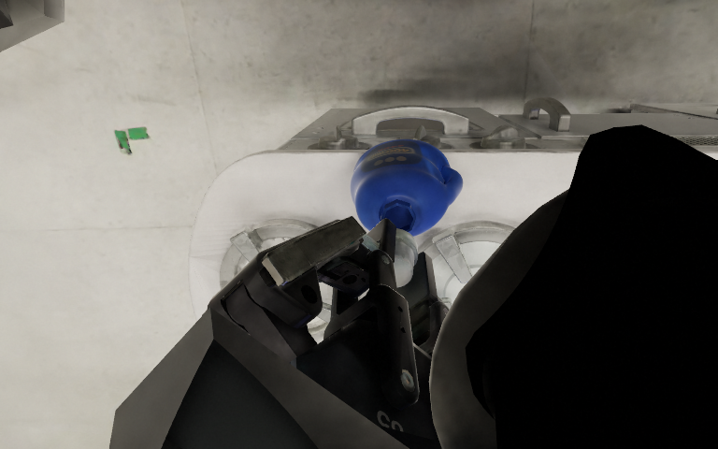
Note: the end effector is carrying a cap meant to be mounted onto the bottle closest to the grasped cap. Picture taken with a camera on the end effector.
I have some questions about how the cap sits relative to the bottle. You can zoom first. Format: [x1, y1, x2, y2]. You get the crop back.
[330, 180, 450, 300]
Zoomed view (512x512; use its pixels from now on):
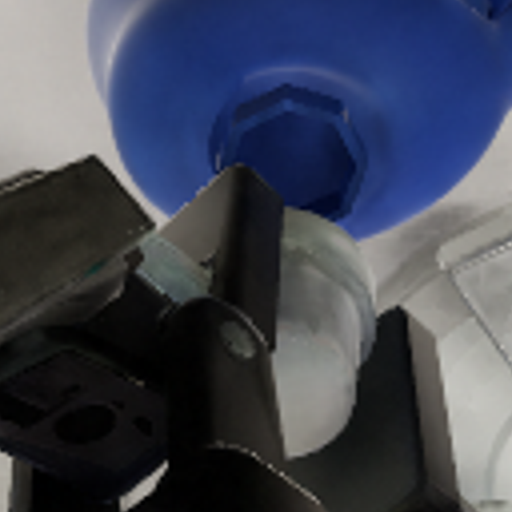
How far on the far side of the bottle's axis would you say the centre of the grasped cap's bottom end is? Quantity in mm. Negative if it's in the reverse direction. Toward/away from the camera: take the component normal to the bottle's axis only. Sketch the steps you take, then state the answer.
Leading end at (277, 287), bottle at (291, 171)
Gap along the axis ≈ 10.7 mm
Pushed straight on, it lands at (277, 252)
Its miss has a component of 81.2 px further from the camera
Scale that way ≈ 6.93 px/mm
Offset = 81.2 / 6.93 = 11.7 mm
=> 11.7
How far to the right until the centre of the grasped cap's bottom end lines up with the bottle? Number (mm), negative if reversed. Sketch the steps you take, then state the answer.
Leading end at (277, 287), bottle at (291, 171)
Gap along the axis ≈ 10.7 mm
Pushed straight on, it lands at (277, 252)
Its miss has a component of 16.1 px to the left
Scale that way ≈ 7.63 px/mm
Offset = 16.1 / 7.63 = 2.1 mm
=> 2.1
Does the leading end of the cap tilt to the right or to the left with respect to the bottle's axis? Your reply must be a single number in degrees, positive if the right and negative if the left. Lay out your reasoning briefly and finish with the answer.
Leading end at (277, 287)
10 mm back along its center line: (275, 331)
If it were straight, that would be at (277, 322)
The difference has a component of 1.8 px to the left
At about 8.24 px/mm, that's 1.8 / 8.24 = 0.2 mm
Its rear end leans asin(0.2 / 10) = 1° that way, so its leading end points to the right
=> 1
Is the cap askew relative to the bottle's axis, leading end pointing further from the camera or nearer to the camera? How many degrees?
Nearer, 7°
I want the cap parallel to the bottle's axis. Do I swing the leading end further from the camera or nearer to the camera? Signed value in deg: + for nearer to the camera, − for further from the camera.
-7
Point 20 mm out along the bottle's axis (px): (293, 232)
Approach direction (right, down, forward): [0.08, -0.38, 0.92]
